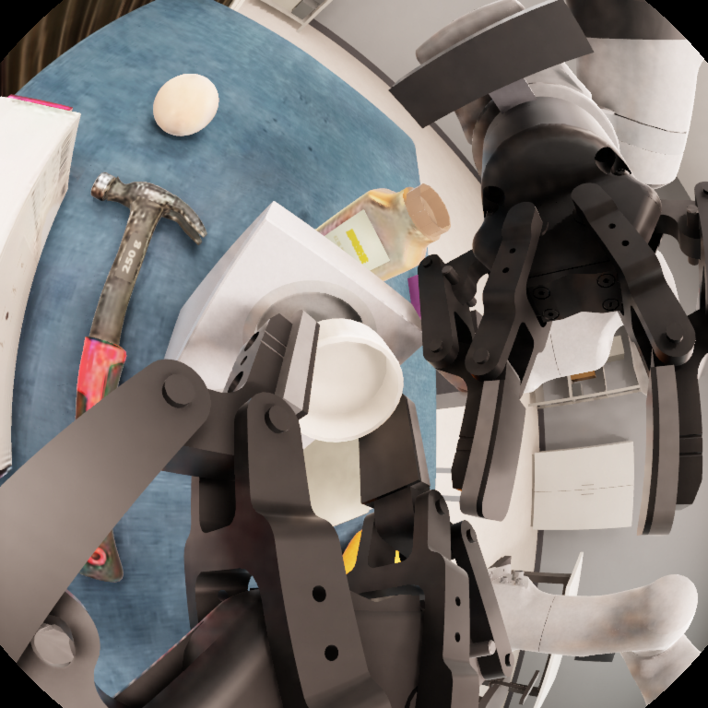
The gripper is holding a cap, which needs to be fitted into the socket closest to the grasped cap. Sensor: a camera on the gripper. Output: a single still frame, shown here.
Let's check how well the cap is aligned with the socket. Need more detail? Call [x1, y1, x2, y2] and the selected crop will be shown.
[220, 210, 460, 450]
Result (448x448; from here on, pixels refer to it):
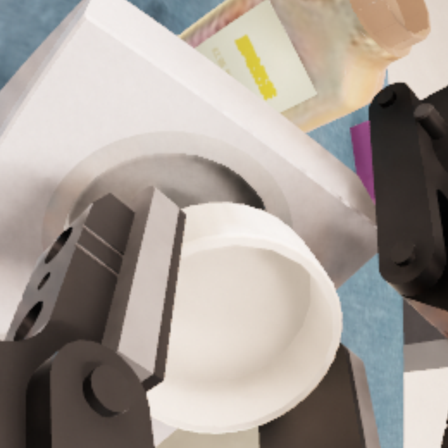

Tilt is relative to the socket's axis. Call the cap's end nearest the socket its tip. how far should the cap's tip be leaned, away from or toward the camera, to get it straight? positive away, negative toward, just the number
-11°

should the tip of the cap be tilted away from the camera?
no

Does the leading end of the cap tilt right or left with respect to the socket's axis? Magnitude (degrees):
4 deg left

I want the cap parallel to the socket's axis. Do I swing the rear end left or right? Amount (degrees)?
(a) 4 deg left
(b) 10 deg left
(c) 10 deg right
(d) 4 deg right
a

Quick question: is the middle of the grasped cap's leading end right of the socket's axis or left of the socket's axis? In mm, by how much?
8.2 mm right

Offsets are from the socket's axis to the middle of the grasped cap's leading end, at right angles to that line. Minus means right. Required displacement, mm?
8.2 mm
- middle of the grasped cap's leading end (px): [214, 299]
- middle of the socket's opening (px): [168, 247]
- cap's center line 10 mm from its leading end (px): [222, 327]
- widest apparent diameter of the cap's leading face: 209 px
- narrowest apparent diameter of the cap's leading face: 180 px
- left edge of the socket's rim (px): [64, 257]
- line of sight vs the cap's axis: 31 deg
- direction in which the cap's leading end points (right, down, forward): [-0.20, -0.45, 0.87]
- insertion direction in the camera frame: [-0.14, -0.62, 0.77]
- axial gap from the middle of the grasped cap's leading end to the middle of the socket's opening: 16.7 mm
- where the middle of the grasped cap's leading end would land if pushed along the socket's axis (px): [207, 247]
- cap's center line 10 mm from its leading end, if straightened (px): [219, 336]
